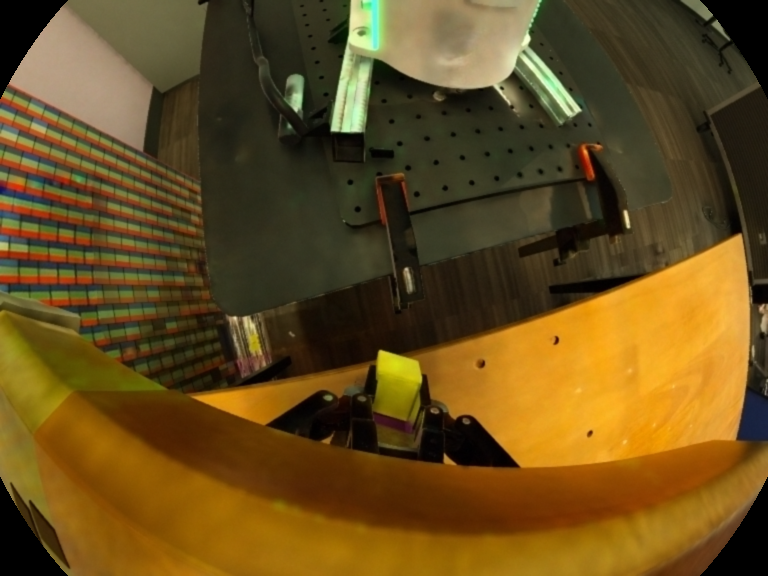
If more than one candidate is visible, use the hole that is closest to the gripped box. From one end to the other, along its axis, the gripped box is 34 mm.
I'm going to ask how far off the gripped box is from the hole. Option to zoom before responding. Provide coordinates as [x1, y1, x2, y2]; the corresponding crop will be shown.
[360, 370, 470, 480]
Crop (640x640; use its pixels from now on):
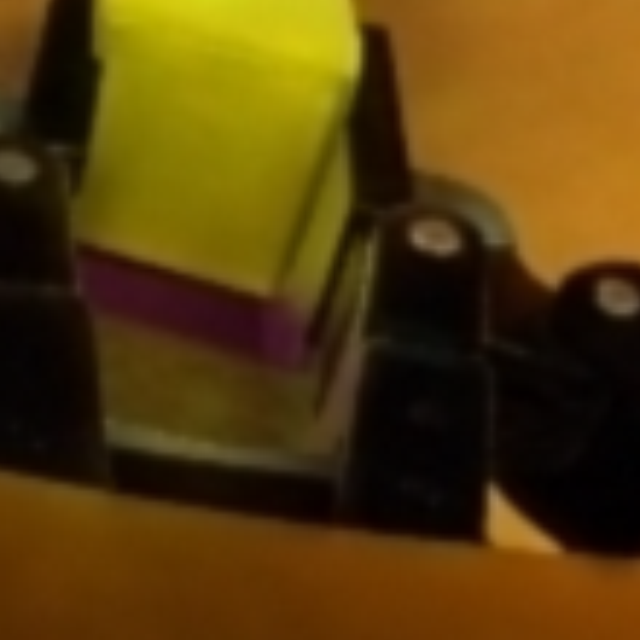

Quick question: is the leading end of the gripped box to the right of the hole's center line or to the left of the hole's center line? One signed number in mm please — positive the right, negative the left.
-4

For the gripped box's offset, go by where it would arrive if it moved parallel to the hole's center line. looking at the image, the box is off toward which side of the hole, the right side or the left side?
the left side

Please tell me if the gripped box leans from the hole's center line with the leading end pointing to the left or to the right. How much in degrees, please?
0°

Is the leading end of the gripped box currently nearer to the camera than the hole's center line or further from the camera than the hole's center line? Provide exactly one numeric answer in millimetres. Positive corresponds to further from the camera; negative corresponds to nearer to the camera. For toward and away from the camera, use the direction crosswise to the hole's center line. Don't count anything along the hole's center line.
+4

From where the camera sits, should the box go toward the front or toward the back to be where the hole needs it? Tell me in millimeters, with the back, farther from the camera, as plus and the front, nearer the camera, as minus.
-4 mm

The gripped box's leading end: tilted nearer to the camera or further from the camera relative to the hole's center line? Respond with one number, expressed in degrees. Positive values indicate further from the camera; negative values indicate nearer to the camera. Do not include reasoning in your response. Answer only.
0

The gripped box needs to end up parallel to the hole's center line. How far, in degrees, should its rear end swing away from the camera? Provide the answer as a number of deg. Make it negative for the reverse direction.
0

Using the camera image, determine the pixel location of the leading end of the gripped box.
[166, 195]

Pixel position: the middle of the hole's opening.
[179, 251]

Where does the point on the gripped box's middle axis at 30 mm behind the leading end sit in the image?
[219, 7]

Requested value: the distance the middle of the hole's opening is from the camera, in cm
21.8 cm

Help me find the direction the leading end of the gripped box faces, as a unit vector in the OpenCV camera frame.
[-0.20, 0.92, 0.33]

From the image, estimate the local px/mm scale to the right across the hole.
8.1

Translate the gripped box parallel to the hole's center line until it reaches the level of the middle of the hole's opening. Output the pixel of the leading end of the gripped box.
[157, 226]

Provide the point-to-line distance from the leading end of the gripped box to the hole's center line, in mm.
5 mm
